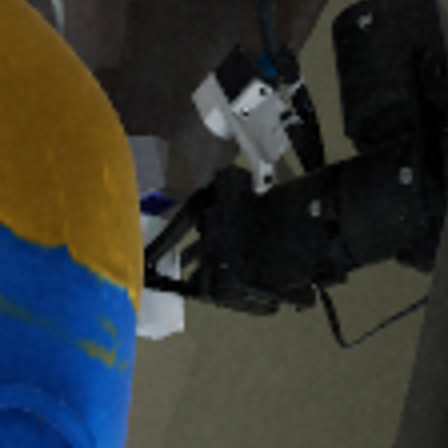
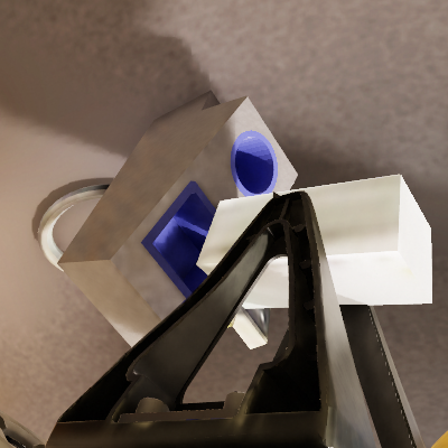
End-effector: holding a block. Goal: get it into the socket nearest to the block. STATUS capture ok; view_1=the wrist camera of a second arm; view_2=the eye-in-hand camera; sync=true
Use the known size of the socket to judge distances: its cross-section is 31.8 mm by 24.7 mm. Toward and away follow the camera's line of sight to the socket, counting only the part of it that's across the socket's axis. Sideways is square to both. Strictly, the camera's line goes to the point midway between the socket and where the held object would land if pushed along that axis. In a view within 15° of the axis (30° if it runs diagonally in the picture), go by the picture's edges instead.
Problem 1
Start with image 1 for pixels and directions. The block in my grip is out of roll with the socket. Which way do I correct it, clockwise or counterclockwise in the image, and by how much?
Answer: Clockwise, by 13°.

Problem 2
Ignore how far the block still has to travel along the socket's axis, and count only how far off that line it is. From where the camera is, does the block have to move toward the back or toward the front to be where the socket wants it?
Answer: back

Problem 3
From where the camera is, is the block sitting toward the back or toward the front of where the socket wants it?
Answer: front

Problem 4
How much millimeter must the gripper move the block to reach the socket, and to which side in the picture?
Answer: 3.5 mm to the right

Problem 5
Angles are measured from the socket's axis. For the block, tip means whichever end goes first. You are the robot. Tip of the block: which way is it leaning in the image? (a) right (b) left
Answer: a

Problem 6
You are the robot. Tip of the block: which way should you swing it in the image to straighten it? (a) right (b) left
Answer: b

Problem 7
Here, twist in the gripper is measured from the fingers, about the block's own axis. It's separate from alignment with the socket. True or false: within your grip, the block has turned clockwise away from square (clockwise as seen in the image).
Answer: False

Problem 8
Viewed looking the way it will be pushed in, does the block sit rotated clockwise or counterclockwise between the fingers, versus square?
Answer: counterclockwise

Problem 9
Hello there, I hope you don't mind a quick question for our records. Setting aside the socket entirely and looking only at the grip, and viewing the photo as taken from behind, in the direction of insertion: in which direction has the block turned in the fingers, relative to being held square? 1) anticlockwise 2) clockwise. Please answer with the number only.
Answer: 1
